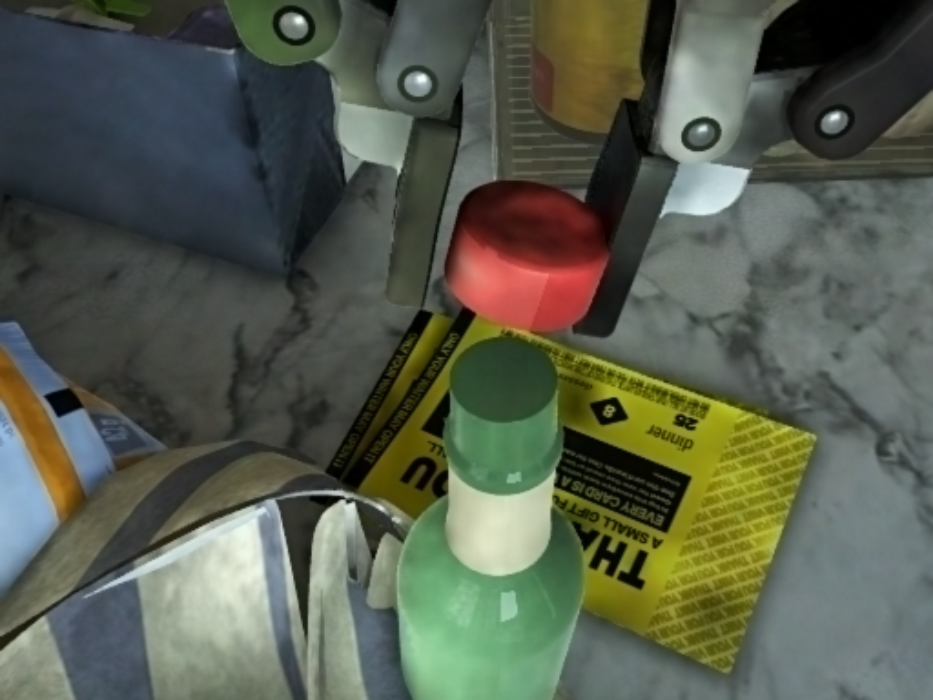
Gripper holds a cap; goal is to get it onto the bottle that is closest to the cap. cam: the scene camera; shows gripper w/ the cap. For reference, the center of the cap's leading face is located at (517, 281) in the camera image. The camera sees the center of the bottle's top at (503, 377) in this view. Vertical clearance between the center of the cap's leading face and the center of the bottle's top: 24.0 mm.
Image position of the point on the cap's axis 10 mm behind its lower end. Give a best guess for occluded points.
(532, 236)
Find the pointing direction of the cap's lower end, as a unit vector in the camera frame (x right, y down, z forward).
[-0.21, 0.72, 0.67]
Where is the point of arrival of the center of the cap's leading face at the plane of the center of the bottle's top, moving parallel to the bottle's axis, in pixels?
(517, 367)
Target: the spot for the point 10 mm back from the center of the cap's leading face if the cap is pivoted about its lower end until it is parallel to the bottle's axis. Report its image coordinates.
(518, 240)
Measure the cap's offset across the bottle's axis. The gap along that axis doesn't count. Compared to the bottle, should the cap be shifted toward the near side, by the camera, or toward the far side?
Toward the near side, 2.6 mm.
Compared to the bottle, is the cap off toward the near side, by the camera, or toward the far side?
Toward the far side, 2.6 mm.
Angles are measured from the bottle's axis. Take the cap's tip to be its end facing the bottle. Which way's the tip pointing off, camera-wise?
Toward the camera.
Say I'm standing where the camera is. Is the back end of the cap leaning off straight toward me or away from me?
Away
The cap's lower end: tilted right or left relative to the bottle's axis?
Left
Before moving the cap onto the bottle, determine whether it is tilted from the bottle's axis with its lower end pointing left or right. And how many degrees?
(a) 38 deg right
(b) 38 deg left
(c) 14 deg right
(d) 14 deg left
d
